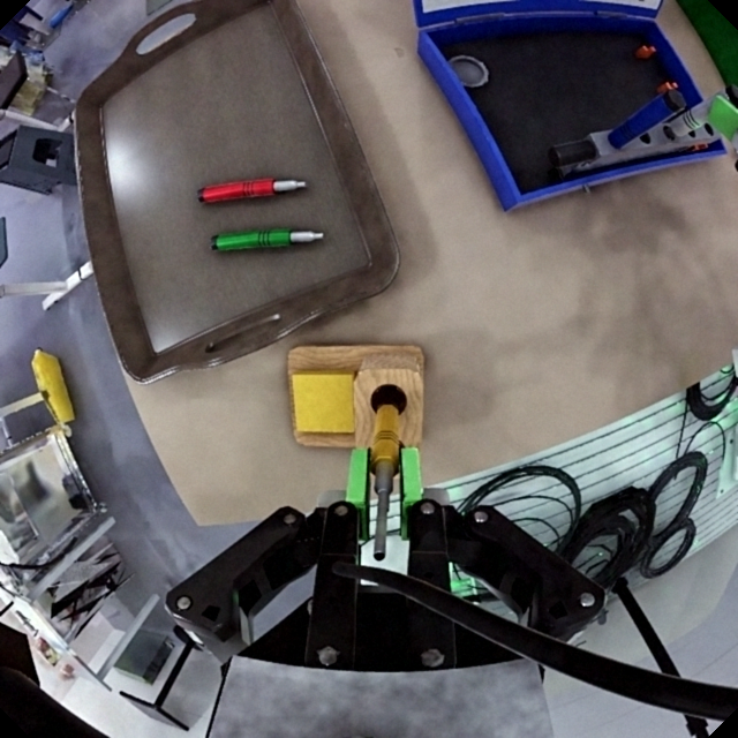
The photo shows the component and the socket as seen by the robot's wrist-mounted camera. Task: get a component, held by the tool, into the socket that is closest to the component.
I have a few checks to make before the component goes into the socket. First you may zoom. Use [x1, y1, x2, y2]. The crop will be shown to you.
[340, 350, 460, 470]
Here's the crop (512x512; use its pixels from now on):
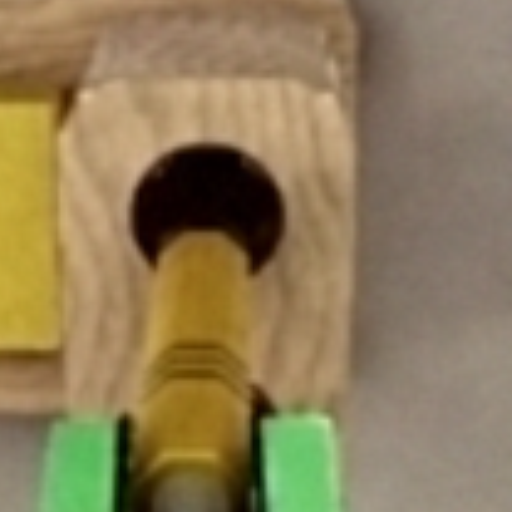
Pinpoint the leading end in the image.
[204, 253]
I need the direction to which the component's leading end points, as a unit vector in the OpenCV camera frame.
[0.07, -0.24, 0.97]
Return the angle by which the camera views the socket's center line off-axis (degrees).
19°
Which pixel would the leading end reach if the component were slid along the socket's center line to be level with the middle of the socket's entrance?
[205, 239]
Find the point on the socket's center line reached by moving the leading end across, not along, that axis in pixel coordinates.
[206, 230]
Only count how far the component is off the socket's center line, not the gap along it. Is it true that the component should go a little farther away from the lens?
No
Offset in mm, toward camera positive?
-3.7 mm
